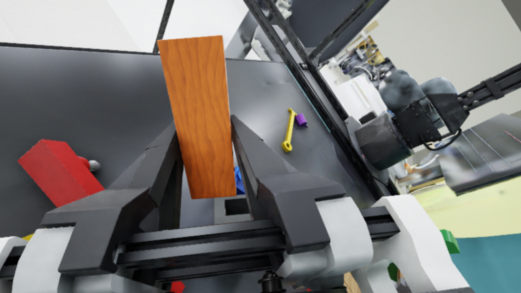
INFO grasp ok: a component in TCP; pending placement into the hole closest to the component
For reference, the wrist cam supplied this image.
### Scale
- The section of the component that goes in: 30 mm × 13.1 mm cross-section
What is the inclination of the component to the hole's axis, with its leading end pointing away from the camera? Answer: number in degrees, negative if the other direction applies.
-21
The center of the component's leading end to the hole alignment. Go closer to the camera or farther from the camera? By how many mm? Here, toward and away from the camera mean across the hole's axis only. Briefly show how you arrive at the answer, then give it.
Leading end at (214, 194), hole at (244, 205)
Gap along the axis ≈ 36.6 mm
Pushed straight in, it lands at (219, 223)
Its miss has a component of 15.6 px closer to the camera
Scale that way ≈ 0.96 px/mm
Offset = 15.6 / 0.96 = 16.2 mm
Answer: farther, 16.2 mm
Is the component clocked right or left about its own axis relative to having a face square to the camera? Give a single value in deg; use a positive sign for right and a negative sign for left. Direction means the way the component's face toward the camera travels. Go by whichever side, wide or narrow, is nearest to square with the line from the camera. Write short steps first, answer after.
Across its leading end, its midline runs from (192, 196) to (236, 193)
Square to the camera, that would run from (192, 197) to (236, 191)
So it's rolled about 9° left
Answer: -9
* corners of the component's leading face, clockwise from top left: (194, 193), (236, 189), (236, 196), (191, 200)
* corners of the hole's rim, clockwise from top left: (224, 199), (261, 196), (265, 212), (225, 215)
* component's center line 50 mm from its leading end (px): (204, 118)
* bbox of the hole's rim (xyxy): [224, 196, 265, 215]
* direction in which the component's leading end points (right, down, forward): [0.07, 0.90, 0.42]
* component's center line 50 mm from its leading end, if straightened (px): (202, 129)
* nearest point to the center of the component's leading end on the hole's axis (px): (243, 176)
